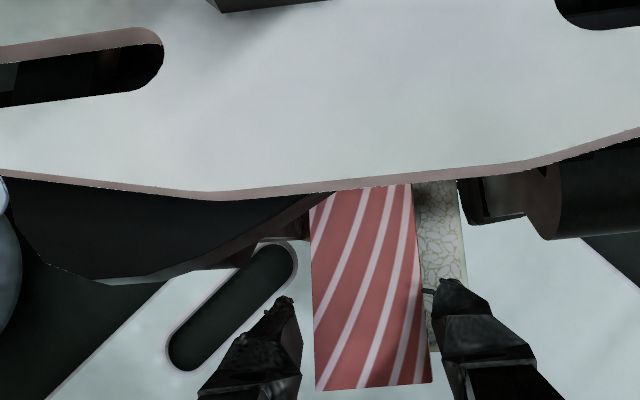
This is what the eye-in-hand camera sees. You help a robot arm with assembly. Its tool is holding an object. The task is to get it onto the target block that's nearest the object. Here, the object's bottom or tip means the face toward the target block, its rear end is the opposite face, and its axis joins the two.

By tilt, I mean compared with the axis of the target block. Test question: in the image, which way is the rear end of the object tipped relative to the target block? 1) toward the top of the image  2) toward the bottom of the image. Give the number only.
1
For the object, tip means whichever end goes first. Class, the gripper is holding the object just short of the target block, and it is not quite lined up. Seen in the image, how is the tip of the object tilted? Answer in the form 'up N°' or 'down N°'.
down 5°
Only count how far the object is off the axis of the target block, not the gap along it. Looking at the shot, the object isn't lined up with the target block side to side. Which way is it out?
Left
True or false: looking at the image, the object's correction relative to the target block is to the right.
True
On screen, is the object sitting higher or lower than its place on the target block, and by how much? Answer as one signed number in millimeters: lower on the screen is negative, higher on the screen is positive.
-5.4 mm
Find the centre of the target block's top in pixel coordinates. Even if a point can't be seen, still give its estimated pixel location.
(390, 214)
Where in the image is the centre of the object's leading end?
(367, 229)
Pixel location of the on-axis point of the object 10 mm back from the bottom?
(361, 217)
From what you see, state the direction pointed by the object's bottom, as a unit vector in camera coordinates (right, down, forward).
[0.20, 0.33, 0.92]
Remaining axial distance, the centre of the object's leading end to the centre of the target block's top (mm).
Hard to tell when looking along the axis: about 0 to 10 mm. A look from the side would help.
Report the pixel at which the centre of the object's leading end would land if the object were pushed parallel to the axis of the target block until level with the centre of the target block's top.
(370, 235)
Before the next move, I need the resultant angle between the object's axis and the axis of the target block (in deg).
5
